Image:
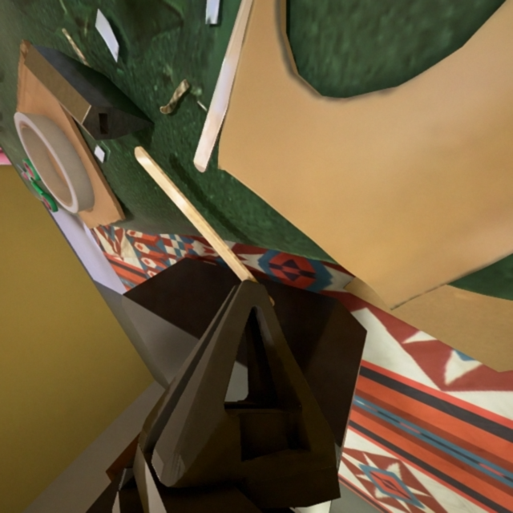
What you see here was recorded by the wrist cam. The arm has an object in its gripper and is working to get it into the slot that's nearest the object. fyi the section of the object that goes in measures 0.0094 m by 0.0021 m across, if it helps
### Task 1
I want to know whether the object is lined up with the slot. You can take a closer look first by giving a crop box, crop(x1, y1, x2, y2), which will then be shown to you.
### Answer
crop(80, 100, 180, 200)
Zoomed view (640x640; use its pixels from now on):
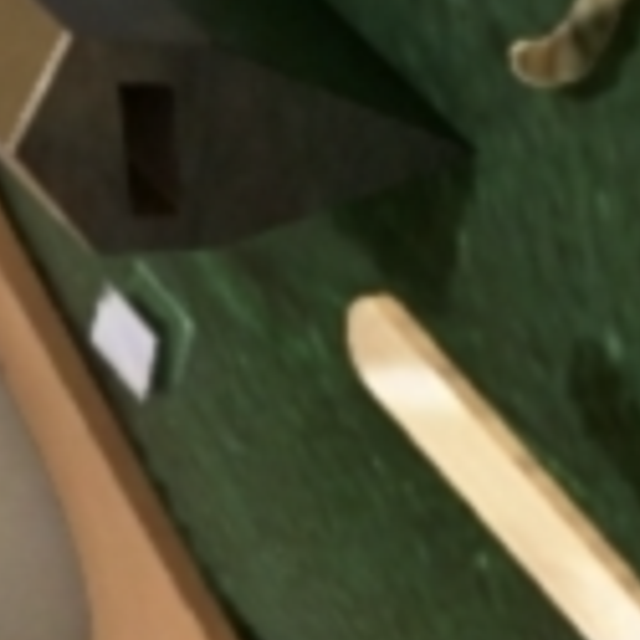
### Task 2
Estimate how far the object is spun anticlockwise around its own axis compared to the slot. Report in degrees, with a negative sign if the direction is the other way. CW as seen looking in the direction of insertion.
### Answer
2
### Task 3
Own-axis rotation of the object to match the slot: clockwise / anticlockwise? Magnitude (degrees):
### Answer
2° clockwise
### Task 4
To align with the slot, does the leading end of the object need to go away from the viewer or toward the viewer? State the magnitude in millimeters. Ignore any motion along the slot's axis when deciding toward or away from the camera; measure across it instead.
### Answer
4.6 mm toward
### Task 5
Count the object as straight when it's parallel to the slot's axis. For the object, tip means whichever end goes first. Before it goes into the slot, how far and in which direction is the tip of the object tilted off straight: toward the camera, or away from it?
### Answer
9° toward the camera
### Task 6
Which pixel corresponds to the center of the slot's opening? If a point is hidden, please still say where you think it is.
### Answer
x=152, y=152
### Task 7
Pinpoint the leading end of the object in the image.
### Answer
x=359, y=317
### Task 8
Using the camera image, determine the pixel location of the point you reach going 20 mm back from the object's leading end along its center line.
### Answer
x=509, y=493
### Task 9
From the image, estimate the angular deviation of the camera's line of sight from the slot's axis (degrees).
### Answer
41
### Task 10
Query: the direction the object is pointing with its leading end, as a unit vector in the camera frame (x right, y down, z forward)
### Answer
[-0.64, -0.76, -0.07]
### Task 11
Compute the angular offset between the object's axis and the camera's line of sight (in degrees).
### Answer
56
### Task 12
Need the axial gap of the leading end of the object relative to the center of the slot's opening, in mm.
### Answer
20.0
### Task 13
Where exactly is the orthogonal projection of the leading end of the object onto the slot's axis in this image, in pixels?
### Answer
x=301, y=306
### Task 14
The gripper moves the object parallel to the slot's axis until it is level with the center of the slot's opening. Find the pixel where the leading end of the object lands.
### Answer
x=215, y=170
